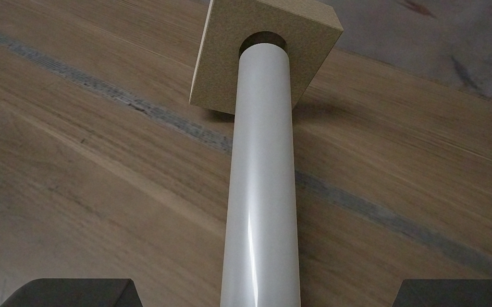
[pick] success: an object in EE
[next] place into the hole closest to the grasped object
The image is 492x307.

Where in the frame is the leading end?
[264, 62]
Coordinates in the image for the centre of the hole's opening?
[263, 55]
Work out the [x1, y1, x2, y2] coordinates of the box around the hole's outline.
[238, 31, 288, 76]
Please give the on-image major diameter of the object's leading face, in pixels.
49 px
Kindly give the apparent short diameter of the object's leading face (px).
38 px
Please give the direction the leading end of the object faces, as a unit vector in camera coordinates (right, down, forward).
[0.04, -0.88, 0.48]
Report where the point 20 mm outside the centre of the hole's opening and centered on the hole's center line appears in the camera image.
[265, 69]
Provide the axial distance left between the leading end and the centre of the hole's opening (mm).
11.3 mm
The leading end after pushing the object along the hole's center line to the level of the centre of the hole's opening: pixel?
[263, 55]
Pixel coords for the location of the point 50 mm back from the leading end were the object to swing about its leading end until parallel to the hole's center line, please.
[268, 103]
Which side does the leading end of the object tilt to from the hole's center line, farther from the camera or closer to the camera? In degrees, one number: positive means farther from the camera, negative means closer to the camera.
-8
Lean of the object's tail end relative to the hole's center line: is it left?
yes
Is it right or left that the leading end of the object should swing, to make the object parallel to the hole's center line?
left
